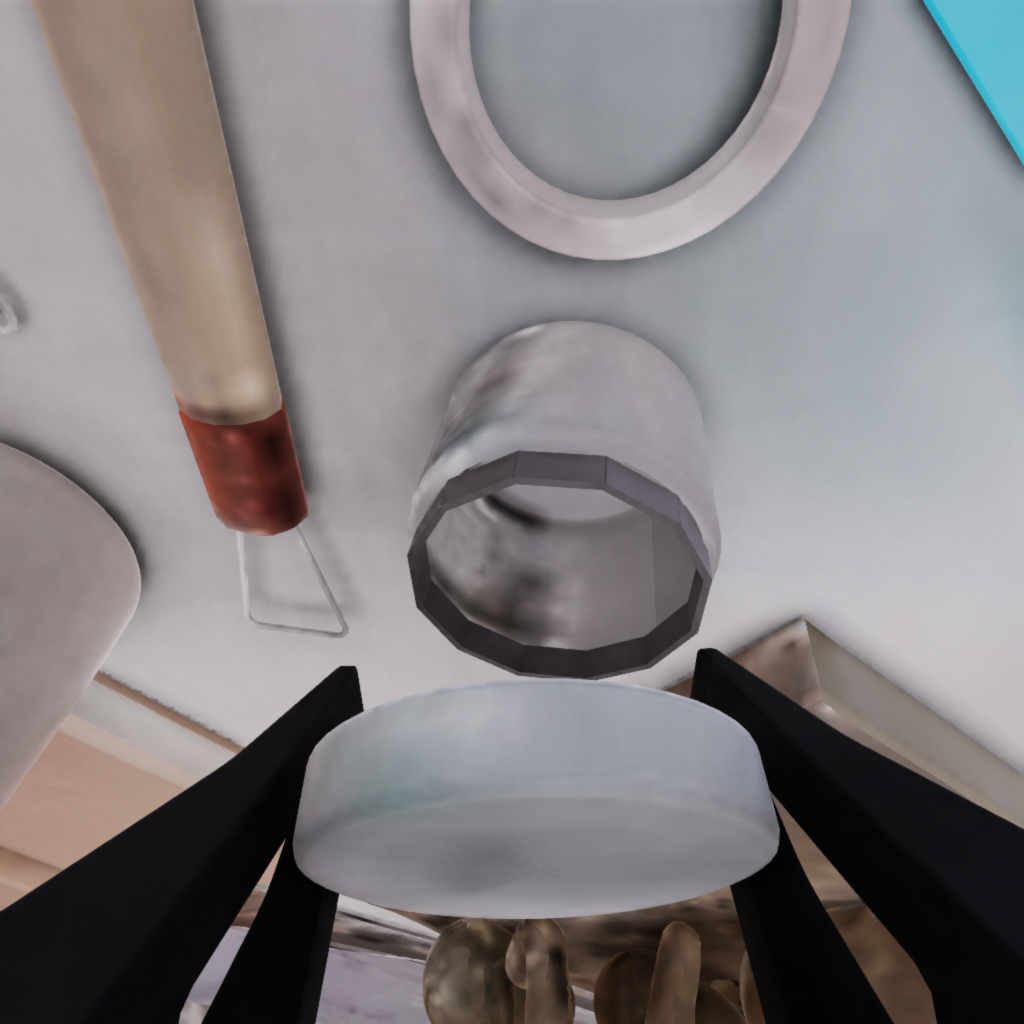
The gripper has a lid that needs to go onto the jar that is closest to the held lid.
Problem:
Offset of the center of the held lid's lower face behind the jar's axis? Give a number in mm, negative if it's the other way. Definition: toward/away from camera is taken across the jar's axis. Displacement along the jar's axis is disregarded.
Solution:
-1
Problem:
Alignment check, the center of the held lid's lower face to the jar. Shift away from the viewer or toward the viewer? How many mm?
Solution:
Away, 1 mm
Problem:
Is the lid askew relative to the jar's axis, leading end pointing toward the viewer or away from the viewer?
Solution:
Toward
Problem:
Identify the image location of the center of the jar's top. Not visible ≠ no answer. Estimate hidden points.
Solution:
[554, 594]
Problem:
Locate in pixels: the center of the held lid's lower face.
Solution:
[532, 784]
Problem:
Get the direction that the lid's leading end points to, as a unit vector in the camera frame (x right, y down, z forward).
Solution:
[-0.02, -0.74, 0.68]
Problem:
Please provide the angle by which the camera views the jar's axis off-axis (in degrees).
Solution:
49 deg
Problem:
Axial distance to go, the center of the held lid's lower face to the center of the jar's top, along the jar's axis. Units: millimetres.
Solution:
35 mm
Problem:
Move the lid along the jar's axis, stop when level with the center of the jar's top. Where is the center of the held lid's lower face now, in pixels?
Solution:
[553, 592]
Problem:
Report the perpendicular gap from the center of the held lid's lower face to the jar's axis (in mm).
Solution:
1 mm
